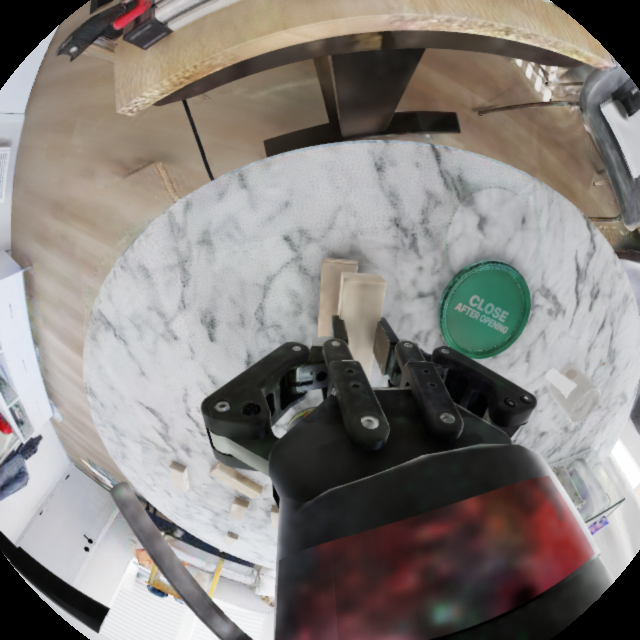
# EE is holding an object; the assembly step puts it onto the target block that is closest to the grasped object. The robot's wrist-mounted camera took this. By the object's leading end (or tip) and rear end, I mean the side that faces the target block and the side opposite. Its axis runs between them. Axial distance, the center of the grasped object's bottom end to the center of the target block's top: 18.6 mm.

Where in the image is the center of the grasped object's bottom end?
(354, 327)

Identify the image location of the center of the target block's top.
(335, 313)

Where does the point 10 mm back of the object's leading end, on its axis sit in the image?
(356, 334)

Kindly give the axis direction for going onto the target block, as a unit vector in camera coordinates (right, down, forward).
[0.11, -0.41, 0.91]

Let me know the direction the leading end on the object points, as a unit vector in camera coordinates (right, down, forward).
[-0.02, -0.44, 0.90]

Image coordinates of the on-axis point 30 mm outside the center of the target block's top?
(332, 332)

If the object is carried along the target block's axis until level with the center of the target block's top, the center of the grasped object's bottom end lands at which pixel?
(354, 316)

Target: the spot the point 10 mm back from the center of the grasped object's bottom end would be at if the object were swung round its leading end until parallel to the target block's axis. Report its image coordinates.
(354, 334)

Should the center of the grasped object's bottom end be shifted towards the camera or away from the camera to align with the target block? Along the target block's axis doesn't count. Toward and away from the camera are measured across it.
towards

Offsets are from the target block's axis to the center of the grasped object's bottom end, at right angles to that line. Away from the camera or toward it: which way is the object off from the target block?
away

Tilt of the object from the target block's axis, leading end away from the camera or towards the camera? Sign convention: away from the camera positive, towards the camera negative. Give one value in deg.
-2

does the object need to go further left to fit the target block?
yes

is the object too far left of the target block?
no

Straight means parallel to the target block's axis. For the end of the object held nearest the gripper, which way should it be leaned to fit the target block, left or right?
left

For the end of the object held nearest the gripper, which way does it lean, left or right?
right
